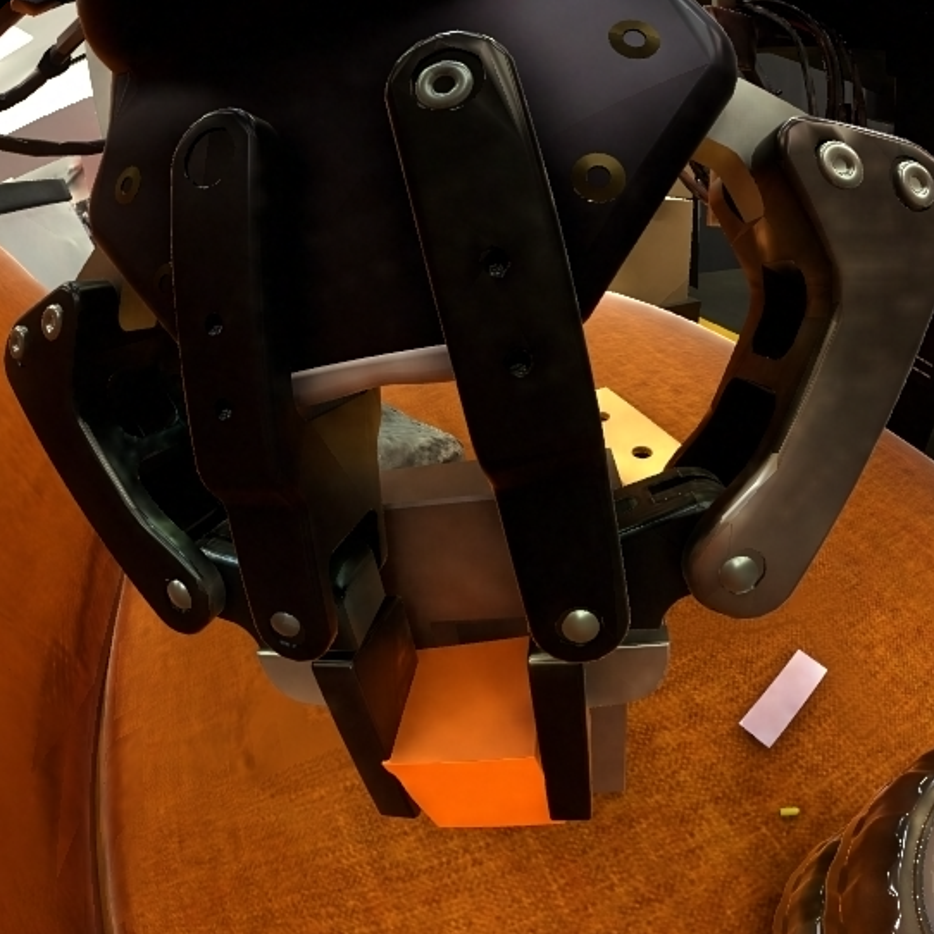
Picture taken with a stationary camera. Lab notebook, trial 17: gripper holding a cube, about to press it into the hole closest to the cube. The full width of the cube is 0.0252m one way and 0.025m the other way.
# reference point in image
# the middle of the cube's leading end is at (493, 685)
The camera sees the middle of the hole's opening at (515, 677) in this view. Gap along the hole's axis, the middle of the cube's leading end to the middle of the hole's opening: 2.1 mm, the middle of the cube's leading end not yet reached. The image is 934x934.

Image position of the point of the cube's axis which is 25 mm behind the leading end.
(479, 797)
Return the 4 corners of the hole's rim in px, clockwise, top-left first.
(429, 621), (584, 613), (591, 723), (458, 727)
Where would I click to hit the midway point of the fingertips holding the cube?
(485, 778)
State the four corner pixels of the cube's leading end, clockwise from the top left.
(411, 649), (540, 633), (567, 714), (455, 724)
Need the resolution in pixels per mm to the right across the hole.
5.0
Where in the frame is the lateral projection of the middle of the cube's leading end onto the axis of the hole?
(514, 684)
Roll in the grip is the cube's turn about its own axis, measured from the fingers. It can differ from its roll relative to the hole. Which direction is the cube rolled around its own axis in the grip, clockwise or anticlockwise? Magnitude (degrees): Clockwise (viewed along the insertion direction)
anticlockwise, 7°
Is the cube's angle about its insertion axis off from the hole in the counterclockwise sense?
Yes.
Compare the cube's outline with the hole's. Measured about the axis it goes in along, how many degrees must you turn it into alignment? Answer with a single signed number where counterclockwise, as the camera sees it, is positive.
-7 degrees
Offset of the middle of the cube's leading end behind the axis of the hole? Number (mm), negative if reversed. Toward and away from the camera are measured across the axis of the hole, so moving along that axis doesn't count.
1
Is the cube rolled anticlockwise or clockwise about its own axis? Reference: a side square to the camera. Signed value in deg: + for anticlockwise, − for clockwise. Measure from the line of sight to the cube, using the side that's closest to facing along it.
21
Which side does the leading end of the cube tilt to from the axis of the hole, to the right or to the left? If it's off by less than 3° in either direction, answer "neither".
neither
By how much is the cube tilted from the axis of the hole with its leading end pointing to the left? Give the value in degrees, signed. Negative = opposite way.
2
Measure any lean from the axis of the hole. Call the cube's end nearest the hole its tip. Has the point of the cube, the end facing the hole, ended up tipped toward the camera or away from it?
Toward the camera
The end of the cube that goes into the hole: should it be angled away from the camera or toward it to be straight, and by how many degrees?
Away from the camera, 8°
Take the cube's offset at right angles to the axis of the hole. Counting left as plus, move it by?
-4 mm
